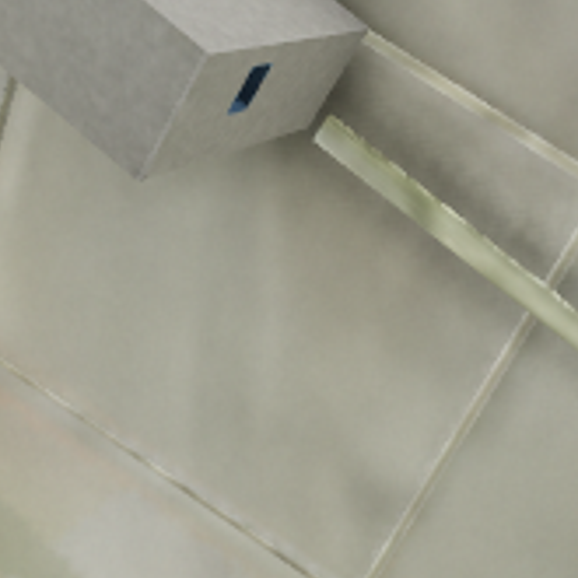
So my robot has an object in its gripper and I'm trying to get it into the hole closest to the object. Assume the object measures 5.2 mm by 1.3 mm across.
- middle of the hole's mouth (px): [249, 88]
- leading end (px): [322, 127]
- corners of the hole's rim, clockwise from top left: [253, 67], [272, 63], [246, 109], [226, 114]
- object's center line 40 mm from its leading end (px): [520, 285]
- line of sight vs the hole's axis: 68.0°
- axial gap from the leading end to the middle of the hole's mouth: 9 mm
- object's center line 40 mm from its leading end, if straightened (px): [516, 290]
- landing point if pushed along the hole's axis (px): [277, 90]
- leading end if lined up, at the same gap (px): [296, 128]

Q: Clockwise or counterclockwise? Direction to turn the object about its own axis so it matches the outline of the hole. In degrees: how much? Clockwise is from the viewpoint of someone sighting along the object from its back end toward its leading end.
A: Unclear from this view: probably between 22.0° clockwise and 28.0° counterclockwise. I'd look again from closer, or from another side.

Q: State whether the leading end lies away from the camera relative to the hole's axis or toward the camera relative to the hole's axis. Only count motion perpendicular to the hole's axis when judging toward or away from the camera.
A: away

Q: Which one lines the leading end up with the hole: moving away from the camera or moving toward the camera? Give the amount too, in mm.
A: toward, 9 mm
